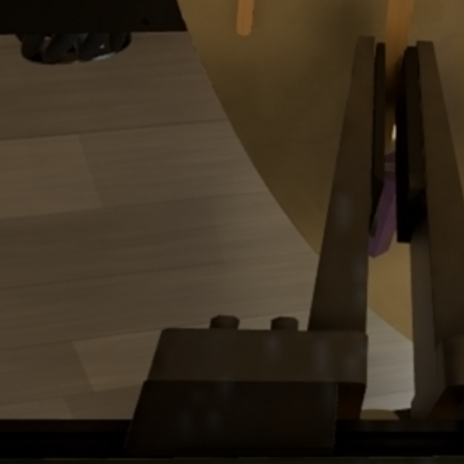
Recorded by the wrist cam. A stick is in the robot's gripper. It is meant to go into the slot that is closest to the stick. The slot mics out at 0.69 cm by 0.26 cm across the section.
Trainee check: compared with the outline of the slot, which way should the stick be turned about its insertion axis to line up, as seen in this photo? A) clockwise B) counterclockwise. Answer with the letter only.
B
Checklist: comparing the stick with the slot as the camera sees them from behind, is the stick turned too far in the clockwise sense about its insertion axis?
Yes
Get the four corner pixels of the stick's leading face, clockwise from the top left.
[374, 144], [389, 147], [388, 151], [373, 147]
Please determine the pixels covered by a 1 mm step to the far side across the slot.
2.6
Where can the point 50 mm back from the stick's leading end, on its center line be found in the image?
[399, 13]
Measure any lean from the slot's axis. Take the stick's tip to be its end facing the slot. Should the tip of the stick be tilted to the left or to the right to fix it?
The tip should be tilted to the left.
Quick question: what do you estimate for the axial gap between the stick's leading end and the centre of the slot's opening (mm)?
11.0 mm
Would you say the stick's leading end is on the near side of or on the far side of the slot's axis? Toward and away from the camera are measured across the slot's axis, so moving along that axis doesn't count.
near side
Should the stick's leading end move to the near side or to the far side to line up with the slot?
far side
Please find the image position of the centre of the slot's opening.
[396, 167]
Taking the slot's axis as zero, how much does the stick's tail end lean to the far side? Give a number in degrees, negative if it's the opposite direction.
-1.0
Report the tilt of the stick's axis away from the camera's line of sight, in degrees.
37.9°
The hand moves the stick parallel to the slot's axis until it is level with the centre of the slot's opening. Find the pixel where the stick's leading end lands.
[375, 169]
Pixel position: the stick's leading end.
[381, 147]
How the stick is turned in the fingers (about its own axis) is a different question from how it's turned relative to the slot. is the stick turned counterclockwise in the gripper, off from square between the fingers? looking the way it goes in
no
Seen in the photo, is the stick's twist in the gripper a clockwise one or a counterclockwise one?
It's a clockwise twist.
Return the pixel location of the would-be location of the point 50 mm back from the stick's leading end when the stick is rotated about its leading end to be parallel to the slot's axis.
[415, 15]
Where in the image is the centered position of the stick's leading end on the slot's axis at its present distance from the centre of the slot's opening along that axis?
[402, 146]
